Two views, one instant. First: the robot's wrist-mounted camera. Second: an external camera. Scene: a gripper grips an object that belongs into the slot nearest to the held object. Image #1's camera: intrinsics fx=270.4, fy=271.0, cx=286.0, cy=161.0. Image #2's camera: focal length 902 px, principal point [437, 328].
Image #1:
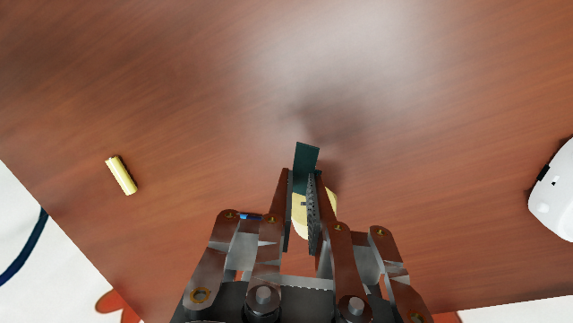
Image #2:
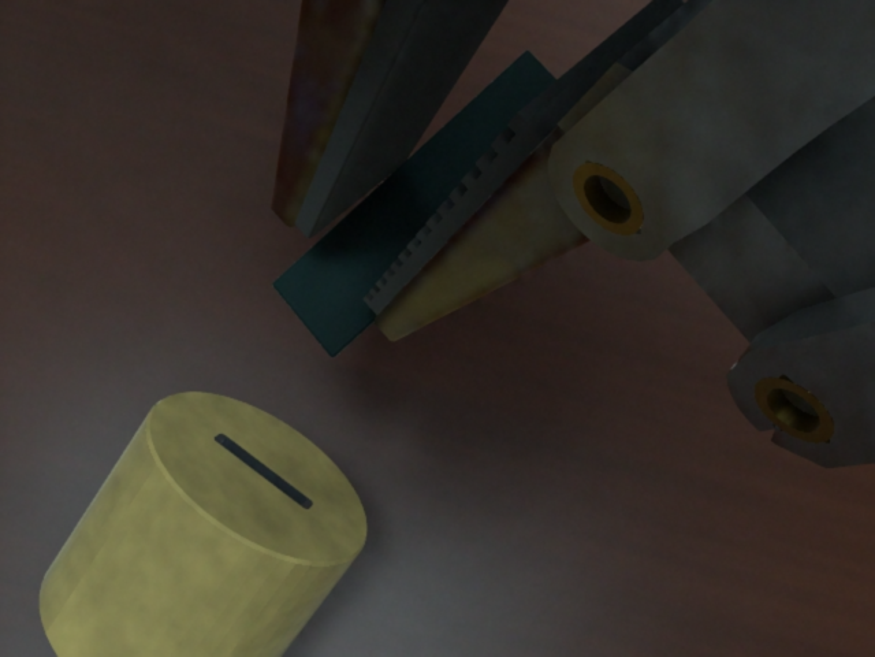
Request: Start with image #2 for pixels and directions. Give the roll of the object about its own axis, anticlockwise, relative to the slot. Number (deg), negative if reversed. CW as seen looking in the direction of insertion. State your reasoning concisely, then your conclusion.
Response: Across its leading end, its midline runs from [272, 284] to [332, 359]
Matched to the slot, that would run from [268, 283] to [335, 358]
So it's rolled about 11° clockwise
Final answer: -11
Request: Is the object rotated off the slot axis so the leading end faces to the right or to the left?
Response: left
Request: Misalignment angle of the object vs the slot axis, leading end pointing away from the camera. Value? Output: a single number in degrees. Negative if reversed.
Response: -8
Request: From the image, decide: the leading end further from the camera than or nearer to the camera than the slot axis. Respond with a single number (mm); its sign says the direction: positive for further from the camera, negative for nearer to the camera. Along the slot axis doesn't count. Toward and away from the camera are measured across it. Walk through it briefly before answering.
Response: Image #2: leading end at [301, 321], slot at [263, 470]
Image #1: leading end at [298, 193], slot at [311, 204]
Let g be the gap along the axis, d the offset away from image #2's camera, and s the offset to the right in image #2
s ≈ -8.5 mm
In image #2 it looks 22.0 mm out along the axis: 0.89 g + 0.46 d + 0.01 s = 22.0
In image #1 it looks 9.5 mm out along the axis: 0.43 g + 0.9 d - 0.06 s = 9.5
Solving: g = 26.1 mm, d = -2.5 mm
Final answer: -2.5
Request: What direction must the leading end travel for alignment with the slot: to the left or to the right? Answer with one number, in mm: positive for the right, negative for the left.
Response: 8.5
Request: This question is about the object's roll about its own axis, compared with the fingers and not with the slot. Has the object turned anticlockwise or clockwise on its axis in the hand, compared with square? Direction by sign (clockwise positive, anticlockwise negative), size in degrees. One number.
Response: 14
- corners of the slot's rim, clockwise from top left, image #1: [302, 201], [321, 202], [321, 206], [301, 205]
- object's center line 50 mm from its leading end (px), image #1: [307, 149]
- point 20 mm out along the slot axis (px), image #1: [309, 193]
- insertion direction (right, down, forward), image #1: [0.15, 0.55, 0.82]
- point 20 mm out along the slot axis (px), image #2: [328, 377]
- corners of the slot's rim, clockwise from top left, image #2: [218, 442], [226, 437], [307, 498], [301, 505]
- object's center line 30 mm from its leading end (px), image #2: [445, 191]
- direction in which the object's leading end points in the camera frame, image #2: [-0.74, 0.66, 0.09]
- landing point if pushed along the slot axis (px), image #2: [216, 448]
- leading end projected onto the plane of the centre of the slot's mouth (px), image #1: [302, 207]
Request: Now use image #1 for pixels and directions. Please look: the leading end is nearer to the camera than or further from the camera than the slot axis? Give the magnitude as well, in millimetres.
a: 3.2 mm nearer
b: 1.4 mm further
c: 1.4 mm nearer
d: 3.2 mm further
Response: c
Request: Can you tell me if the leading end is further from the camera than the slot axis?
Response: no
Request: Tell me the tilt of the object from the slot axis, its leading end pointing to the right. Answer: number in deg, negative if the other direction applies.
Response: -14
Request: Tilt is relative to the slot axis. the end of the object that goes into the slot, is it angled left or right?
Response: left
